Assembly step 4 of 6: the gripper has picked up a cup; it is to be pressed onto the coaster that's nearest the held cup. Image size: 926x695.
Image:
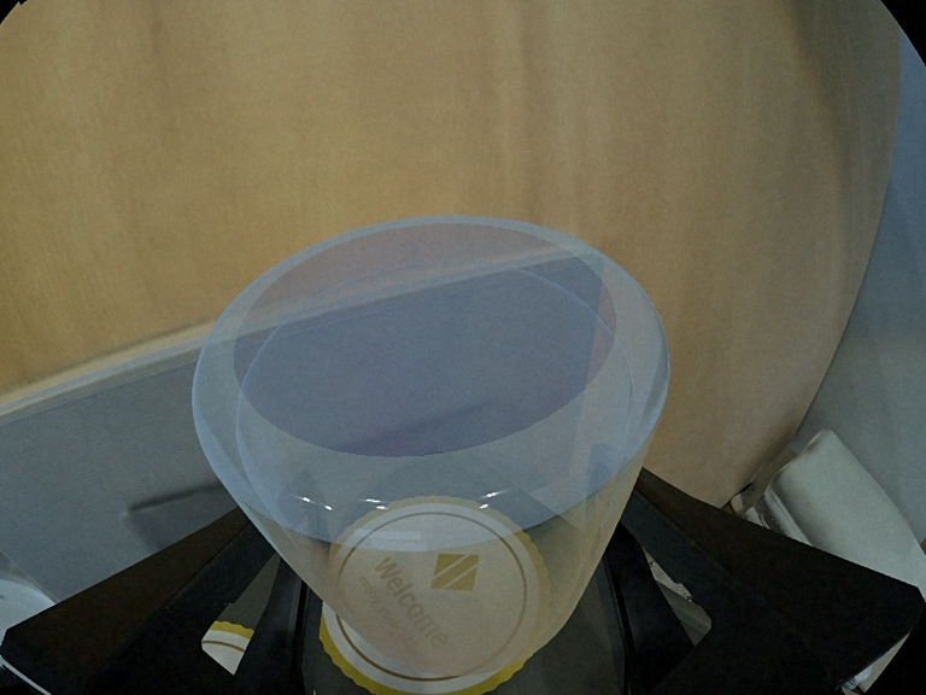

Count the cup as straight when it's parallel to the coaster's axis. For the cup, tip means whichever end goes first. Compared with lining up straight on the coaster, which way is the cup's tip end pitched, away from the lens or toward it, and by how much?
Away from the lens, 5°
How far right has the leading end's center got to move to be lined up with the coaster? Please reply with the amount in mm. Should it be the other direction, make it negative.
-10.7
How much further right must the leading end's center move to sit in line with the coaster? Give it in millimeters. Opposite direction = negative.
-10.7
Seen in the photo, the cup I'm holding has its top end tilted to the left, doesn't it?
Yes
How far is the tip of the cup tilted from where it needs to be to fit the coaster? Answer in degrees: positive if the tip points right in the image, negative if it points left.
+2°
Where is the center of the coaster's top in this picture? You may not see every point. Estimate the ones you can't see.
(428, 589)
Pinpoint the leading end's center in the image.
(457, 549)
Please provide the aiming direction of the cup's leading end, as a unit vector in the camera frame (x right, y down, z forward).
[0.05, 0.77, 0.63]
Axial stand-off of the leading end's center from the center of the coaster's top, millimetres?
27.3 mm
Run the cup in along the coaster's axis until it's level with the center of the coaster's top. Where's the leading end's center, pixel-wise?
(461, 588)
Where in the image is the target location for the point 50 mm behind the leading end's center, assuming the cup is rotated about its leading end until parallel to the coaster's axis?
(443, 421)
